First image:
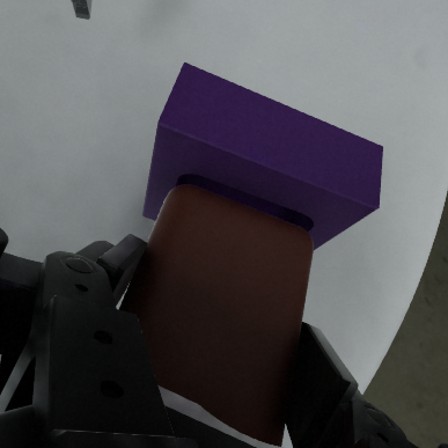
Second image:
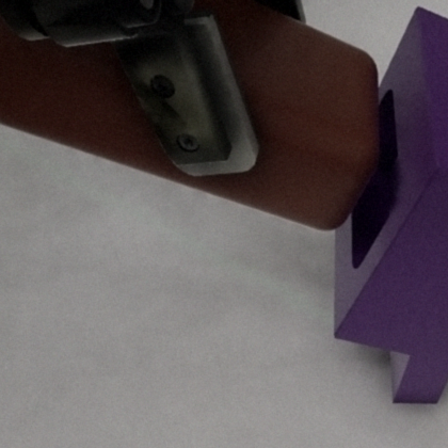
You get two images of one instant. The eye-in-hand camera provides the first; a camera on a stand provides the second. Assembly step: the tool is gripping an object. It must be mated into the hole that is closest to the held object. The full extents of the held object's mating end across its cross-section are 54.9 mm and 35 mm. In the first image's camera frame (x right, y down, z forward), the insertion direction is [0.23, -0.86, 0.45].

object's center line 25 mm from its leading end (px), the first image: [220, 280]
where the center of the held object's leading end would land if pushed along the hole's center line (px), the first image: [241, 205]

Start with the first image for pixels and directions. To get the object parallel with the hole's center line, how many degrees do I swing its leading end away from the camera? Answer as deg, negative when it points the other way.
-2
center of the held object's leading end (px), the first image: [237, 219]

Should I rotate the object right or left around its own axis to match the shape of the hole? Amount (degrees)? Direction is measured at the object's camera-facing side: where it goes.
0°
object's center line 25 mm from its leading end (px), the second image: [284, 117]
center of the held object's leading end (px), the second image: [362, 147]
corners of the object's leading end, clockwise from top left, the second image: [381, 65], [384, 163], [342, 233], [346, 135]
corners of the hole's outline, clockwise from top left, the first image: [180, 168], [321, 220], [283, 250], [167, 209]

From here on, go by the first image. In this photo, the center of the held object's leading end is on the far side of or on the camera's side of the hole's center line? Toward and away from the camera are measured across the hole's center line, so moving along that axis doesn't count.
camera's side

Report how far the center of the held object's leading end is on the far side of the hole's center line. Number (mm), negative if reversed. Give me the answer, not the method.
-8.4
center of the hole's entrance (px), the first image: [239, 214]
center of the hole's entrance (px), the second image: [372, 177]
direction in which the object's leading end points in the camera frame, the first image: [0.24, -0.84, 0.49]
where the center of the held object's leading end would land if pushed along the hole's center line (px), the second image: [382, 154]
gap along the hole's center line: 6.6 mm
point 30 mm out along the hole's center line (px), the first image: [220, 284]
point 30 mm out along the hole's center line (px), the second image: [280, 148]

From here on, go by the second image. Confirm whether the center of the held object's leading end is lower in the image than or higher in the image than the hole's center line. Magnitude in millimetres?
7.6 mm higher

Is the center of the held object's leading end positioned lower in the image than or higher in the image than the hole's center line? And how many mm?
7.6 mm higher
